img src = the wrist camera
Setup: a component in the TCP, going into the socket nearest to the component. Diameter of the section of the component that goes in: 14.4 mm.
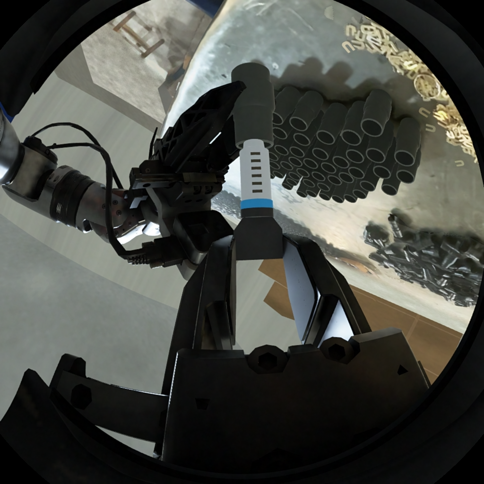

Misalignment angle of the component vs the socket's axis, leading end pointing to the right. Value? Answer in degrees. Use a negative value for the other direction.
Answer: -0.4

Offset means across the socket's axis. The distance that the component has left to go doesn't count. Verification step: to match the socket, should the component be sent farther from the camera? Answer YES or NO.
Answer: YES

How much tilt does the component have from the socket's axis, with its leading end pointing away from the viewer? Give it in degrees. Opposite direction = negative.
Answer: +7.0

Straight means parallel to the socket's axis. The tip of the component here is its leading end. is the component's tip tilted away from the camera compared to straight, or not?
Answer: yes

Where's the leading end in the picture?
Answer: [253, 142]

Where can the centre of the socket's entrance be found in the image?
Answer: [254, 145]

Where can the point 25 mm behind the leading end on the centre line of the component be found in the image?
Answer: [256, 190]

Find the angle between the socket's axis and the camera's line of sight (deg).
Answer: 74.4

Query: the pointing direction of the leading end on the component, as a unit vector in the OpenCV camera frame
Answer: [-0.04, -1.00, -0.05]

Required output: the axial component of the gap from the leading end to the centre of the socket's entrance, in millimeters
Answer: 1.3

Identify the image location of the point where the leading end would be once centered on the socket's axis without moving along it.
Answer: [254, 148]

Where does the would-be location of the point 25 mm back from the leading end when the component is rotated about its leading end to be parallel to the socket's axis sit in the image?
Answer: [255, 191]

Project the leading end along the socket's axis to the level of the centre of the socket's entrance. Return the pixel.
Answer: [253, 140]
